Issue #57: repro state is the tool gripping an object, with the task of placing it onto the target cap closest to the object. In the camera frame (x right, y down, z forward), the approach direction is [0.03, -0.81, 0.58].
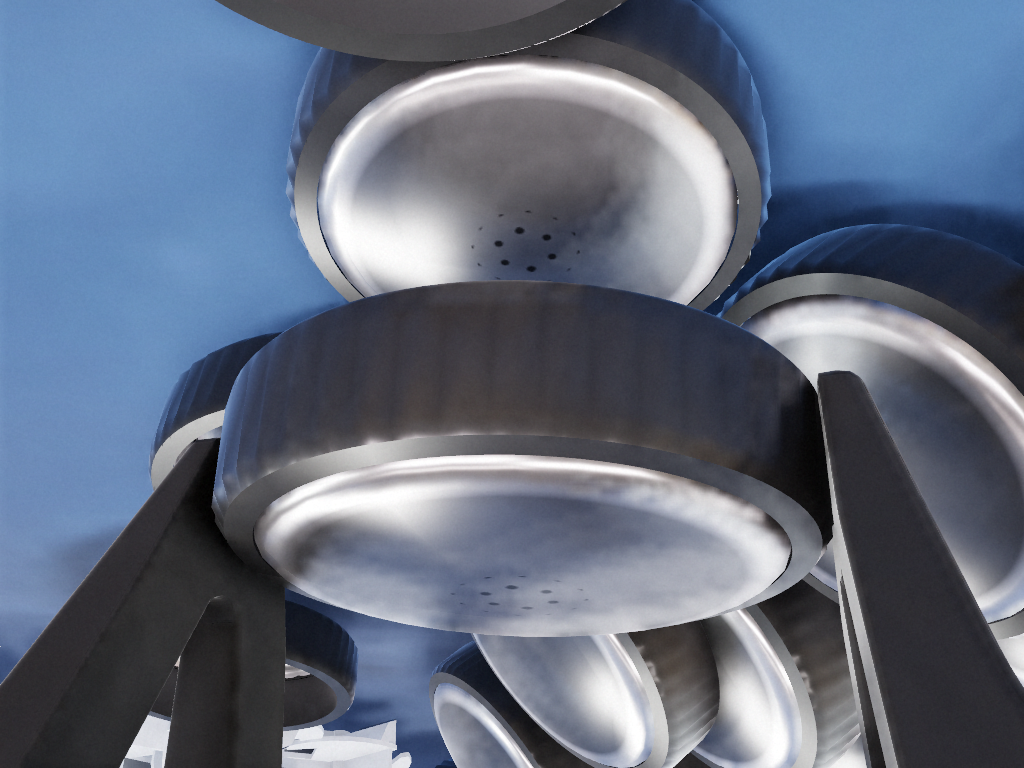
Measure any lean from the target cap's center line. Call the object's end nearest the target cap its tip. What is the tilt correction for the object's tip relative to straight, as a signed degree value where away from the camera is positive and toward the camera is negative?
+8°

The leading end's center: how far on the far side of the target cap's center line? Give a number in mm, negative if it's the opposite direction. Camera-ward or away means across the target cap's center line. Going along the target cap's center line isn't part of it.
-3

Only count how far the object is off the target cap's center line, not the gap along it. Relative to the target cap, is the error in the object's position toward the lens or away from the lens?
Toward the lens

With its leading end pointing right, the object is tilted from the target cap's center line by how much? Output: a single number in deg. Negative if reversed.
0

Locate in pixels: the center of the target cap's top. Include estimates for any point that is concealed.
(525, 250)

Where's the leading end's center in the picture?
(524, 436)

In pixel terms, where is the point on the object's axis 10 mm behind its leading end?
(521, 532)

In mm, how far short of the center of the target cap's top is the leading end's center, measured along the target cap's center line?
27 mm

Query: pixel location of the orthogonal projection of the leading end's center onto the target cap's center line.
(519, 449)

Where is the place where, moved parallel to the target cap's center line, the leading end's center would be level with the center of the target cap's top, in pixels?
(531, 235)

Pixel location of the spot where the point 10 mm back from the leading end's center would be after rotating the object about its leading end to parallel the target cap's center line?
(522, 526)
